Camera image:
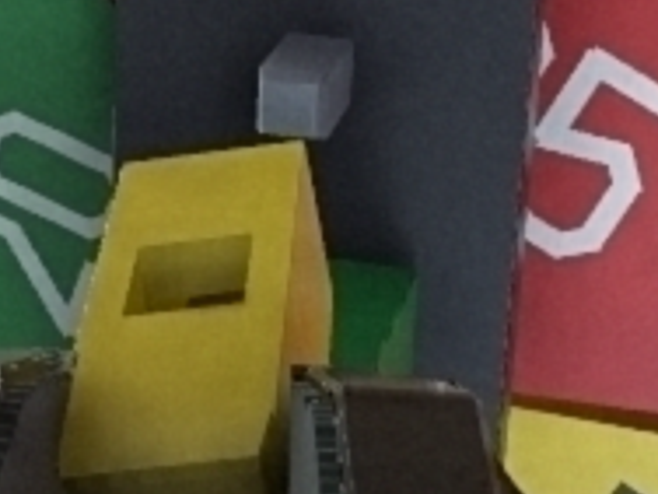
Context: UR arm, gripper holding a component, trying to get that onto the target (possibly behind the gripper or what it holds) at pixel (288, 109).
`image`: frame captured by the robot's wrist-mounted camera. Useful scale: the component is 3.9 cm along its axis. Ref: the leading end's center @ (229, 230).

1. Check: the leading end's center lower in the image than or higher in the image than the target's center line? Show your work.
Leading end at (229, 230), target at (288, 109)
Gap along the axis ≈ 26.5 mm
Pushed straight on, it lands at (305, 119)
Its miss has a component of 8.9 px toward the bottom of the picture
Scale that way ≈ 10.7 px/mm
Offset = 8.9 / 10.7 = 0.8 mm
Answer: Lower

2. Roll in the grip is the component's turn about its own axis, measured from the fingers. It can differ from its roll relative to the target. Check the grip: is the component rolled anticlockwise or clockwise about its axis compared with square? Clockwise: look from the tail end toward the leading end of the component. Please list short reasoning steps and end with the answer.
Across its leading end, its midline runs from (140, 241) to (319, 219)
Square in the fingers, that would run from (138, 223) to (320, 238)
So it's rolled about 13° anticlockwise
Answer: Anticlockwise

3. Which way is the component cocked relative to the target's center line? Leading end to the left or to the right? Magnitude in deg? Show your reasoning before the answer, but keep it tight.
Leading end at (229, 230)
30 mm back along its center line: (192, 461)
If it were straight, that would be at (108, 405)
The difference has a component of 79.7 px to the right
At about 15.15 px/mm, that's 79.7 / 15.15 = 5.3 mm
Its tail end leans asin(5.3 / 30) = 10° that way, so its leading end points to the left
Answer: Left, 10 degrees

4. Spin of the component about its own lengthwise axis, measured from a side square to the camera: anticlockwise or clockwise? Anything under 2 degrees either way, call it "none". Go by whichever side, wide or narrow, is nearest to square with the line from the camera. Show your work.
Across its leading end, its midline runs from (140, 241) to (319, 219)
Square to the camera, that would run from (139, 216) to (319, 245)
So it's rolled about 18° anticlockwise
Answer: Anticlockwise

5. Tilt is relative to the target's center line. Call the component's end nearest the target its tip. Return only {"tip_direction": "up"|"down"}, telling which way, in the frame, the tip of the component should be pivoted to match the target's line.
{"tip_direction": "down"}

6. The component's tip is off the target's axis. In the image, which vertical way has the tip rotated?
Up

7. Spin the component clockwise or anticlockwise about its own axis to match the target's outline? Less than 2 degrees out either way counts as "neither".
Clockwise

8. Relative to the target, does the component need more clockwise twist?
Yes.
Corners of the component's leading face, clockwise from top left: (122, 161), (304, 138), (333, 298), (157, 318)
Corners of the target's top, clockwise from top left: (258, 74), (322, 82), (319, 144), (255, 136)
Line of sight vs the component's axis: 30 degrees
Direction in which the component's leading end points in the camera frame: [0.05, -0.42, 0.91]
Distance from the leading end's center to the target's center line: 1.7 mm
